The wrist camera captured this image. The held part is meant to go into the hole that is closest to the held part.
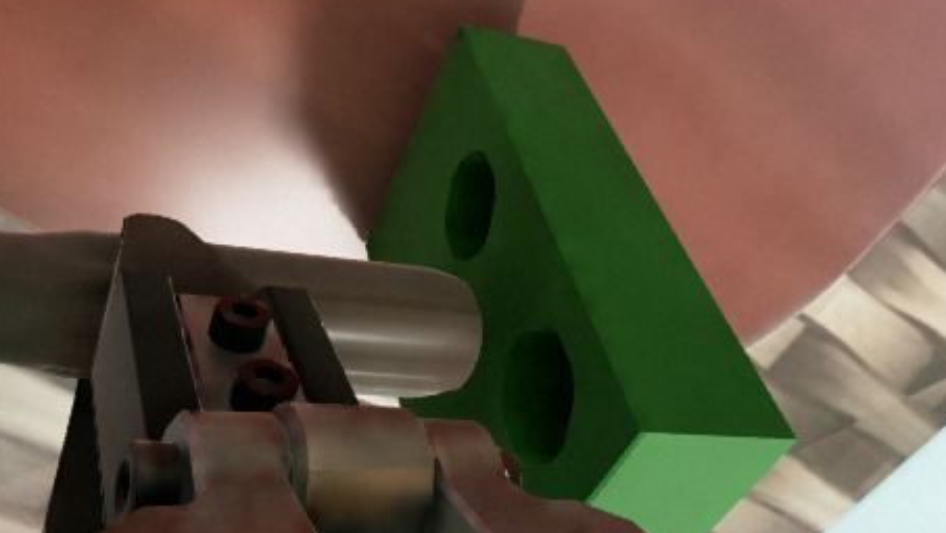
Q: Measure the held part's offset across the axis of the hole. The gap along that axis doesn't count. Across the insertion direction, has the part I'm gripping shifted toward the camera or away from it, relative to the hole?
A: It has shifted away from the camera.

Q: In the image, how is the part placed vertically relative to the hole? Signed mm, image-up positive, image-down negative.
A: +8.2 mm

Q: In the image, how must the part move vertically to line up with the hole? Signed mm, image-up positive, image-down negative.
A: -8.2 mm

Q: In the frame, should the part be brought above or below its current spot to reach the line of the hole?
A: Below

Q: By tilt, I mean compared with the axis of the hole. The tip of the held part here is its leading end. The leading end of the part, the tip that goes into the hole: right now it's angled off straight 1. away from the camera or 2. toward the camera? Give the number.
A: 1

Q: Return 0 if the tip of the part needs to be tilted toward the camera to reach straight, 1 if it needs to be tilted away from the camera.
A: 0

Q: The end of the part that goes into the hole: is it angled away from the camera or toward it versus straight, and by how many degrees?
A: Away from the camera, 6°
